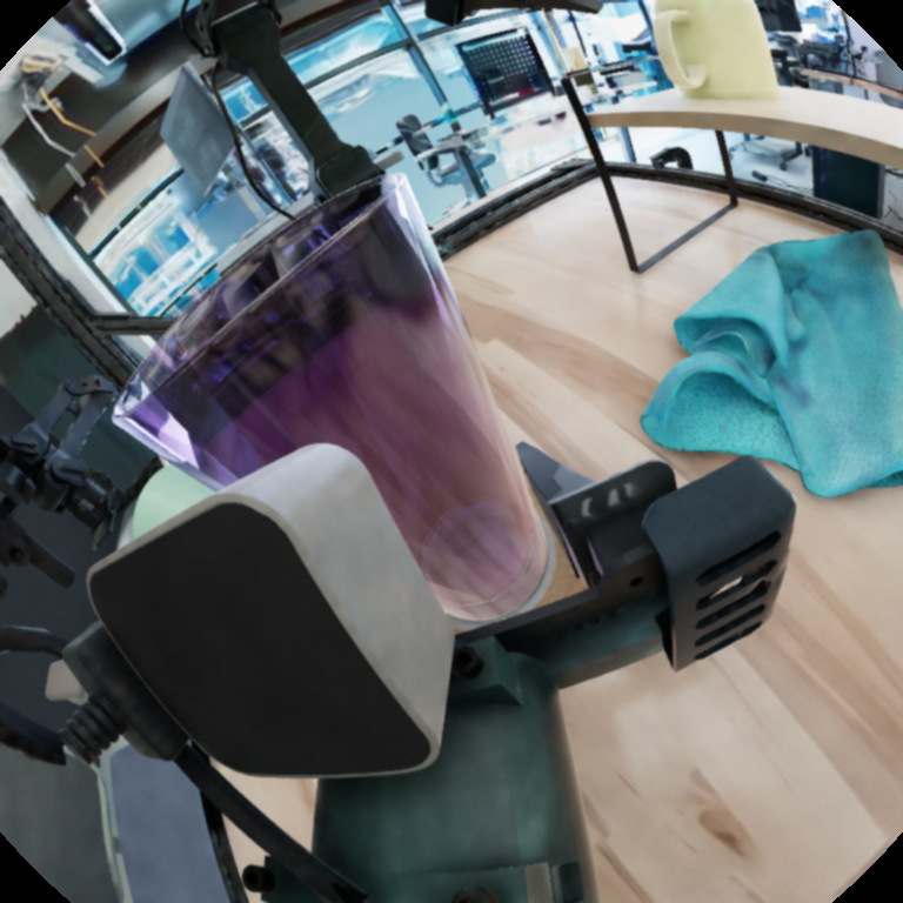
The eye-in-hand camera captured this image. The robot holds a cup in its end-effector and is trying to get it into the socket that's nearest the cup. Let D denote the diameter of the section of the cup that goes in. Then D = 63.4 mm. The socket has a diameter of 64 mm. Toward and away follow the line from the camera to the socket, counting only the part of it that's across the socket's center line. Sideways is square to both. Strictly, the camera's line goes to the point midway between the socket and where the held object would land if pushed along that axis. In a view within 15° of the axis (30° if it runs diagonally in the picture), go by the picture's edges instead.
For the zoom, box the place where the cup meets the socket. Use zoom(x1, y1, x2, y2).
zoom(170, 110, 660, 600)
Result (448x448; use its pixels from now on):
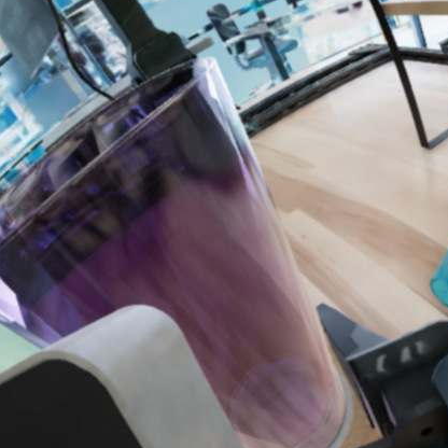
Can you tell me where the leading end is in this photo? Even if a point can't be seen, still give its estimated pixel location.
[287, 411]
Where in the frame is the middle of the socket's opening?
[287, 413]
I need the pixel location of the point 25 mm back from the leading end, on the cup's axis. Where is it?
[268, 390]
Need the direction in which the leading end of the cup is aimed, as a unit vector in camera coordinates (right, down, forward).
[0.42, 0.59, 0.68]
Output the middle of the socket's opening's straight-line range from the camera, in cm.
20.5 cm
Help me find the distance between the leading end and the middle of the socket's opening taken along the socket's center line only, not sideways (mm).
7.2 mm
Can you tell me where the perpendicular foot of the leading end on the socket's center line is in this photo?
[283, 408]
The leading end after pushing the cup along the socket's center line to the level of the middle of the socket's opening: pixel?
[292, 416]
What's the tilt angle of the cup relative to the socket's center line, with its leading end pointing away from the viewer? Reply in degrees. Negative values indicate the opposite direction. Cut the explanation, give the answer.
0
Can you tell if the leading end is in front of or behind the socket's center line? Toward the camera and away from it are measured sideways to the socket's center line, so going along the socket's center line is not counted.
In front
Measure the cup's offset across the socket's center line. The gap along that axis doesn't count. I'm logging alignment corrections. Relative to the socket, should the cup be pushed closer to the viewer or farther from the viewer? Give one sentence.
It should be pushed farther from the viewer.
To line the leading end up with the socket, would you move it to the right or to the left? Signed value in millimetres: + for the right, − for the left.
-0.9
